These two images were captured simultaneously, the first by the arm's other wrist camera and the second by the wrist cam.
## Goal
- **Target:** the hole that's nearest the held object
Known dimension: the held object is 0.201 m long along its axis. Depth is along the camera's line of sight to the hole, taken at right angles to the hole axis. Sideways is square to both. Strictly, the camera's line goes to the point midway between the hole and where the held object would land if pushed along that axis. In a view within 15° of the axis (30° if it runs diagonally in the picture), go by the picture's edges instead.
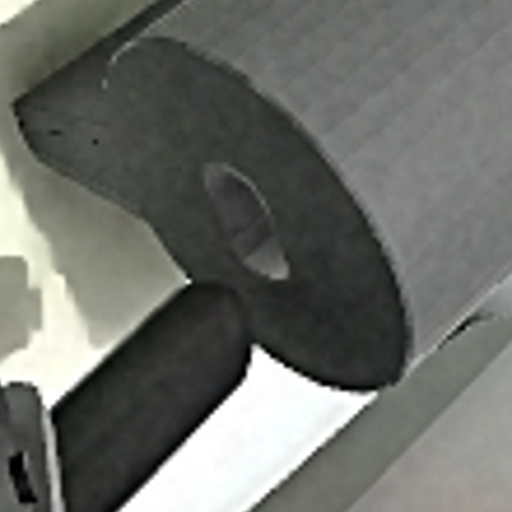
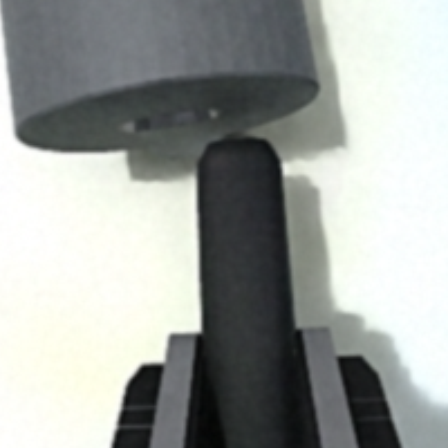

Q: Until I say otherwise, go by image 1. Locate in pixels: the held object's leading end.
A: [231, 313]

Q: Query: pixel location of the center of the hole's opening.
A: [247, 224]

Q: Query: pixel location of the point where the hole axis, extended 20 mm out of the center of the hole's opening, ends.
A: [141, 309]

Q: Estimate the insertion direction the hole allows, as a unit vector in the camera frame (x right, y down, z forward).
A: [0.74, -0.50, 0.44]

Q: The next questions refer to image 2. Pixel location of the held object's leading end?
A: [237, 142]

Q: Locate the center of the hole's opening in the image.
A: [170, 120]

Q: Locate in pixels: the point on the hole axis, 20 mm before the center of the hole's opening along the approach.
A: [185, 218]

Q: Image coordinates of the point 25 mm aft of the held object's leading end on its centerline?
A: [244, 263]

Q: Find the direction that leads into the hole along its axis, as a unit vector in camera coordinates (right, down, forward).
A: [-0.16, -0.97, 0.16]

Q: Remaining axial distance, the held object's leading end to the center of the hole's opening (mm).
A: 6.3 mm

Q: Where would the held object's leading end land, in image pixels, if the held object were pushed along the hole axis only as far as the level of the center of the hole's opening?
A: [232, 112]

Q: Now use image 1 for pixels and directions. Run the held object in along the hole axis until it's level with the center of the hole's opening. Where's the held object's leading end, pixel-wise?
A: [262, 288]

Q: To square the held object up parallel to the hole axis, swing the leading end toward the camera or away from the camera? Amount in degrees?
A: 15.5° toward

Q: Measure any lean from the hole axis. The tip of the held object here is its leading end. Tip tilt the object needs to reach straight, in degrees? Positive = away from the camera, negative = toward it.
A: -15.5°

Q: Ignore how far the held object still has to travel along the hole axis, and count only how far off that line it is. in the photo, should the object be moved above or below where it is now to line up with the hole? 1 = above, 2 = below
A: 1

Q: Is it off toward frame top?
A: No

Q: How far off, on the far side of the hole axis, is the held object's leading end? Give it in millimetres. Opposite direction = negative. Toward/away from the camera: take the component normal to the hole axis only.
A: 9.7

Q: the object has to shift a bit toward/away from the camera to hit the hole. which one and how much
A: toward, 9.7 mm

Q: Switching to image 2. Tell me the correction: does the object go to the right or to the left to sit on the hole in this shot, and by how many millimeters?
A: To the left, 12.6 millimeters

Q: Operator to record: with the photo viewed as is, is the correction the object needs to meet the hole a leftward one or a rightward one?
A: Leftward
